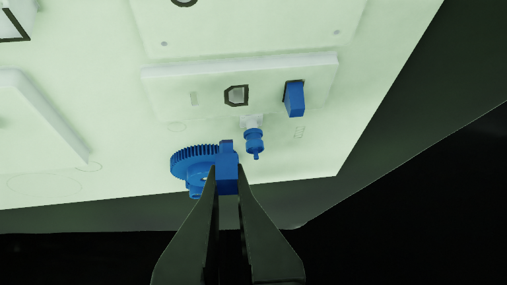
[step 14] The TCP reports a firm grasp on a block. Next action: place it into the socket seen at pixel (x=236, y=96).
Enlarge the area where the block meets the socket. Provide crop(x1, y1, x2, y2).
crop(120, 80, 270, 230)
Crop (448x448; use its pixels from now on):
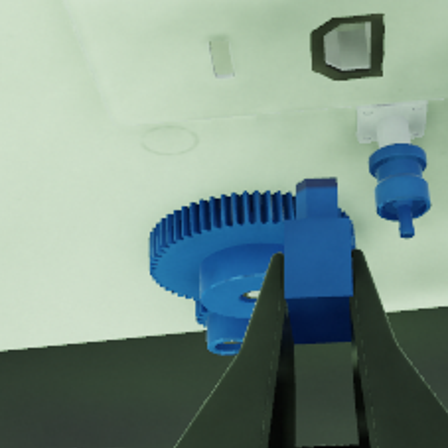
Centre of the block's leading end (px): (317, 200)
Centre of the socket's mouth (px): (347, 49)
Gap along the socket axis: 36 mm
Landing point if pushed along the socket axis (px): (302, 51)
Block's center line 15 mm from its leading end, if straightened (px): (323, 269)

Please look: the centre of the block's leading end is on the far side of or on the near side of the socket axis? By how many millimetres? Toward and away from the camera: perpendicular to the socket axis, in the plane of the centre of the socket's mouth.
Near side, 1 mm

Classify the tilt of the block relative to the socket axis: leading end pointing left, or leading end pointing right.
Right

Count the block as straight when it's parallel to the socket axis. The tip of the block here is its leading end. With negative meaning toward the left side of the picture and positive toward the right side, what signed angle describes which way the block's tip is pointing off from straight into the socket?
+3°

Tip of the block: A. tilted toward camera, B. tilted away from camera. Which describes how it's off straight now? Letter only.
B

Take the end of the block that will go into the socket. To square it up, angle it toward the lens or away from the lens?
Toward the lens
